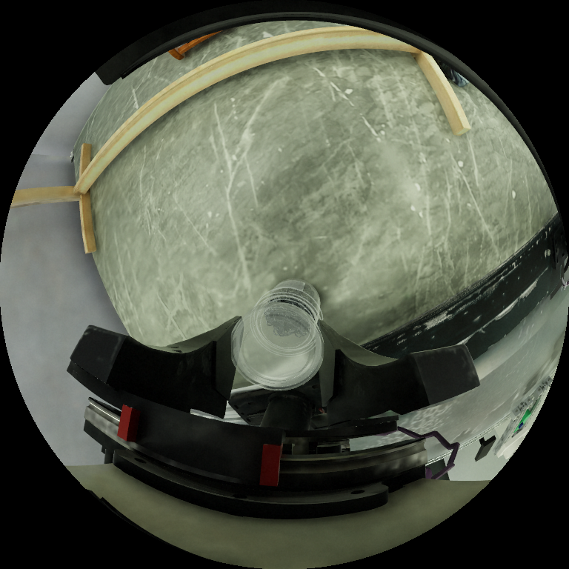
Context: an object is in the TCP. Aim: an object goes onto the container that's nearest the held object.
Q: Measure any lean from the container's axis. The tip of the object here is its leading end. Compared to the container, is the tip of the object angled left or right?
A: Left.
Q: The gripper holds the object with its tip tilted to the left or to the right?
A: The tip is tilted to the left.
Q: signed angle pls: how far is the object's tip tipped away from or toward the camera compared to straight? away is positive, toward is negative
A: +13.3°
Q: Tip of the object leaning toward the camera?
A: No
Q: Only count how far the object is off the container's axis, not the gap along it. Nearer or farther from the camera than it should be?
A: nearer
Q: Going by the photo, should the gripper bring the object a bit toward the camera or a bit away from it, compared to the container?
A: A bit away from the camera, 2.8 mm.
